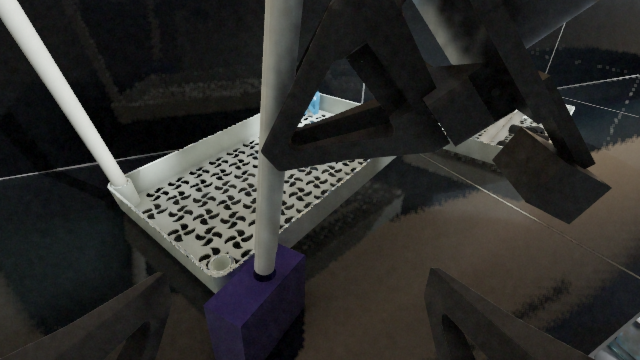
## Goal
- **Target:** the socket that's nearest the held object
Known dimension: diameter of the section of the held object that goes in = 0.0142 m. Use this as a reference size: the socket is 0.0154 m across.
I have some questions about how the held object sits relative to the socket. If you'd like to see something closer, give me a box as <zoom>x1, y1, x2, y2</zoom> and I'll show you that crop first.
<zoom>230, 230, 330, 330</zoom>
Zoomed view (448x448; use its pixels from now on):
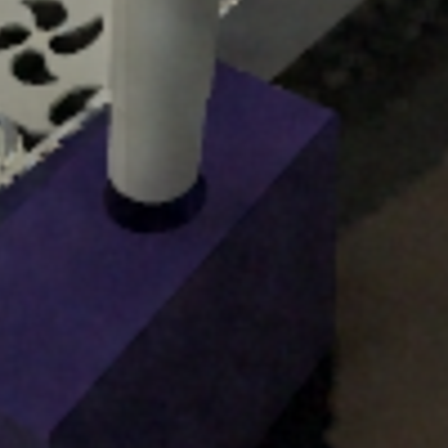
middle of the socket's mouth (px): [155, 193]
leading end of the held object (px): [153, 173]
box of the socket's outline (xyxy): [102, 155, 208, 233]
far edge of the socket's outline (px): [152, 155]
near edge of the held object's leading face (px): [155, 207]
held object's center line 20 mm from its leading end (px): [161, 68]
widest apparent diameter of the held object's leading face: 90 px
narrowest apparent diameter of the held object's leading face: 67 px
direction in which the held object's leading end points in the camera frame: [-0.14, 0.85, 0.50]
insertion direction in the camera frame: [-0.03, 0.86, 0.51]
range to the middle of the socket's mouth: 22.6 cm

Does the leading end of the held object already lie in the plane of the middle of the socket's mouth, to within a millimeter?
no
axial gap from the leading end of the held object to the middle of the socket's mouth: 8.1 mm
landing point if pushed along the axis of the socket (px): [156, 212]
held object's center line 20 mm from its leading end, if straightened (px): [145, 67]

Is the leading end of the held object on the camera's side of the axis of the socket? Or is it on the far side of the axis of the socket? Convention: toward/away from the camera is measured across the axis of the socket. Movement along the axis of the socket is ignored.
camera's side

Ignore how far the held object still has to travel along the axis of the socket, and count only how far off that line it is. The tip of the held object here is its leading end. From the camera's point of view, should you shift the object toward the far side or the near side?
The far side

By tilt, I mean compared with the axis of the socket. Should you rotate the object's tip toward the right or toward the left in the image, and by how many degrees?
Toward the right, 6.0°

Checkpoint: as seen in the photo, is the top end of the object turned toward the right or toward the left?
right
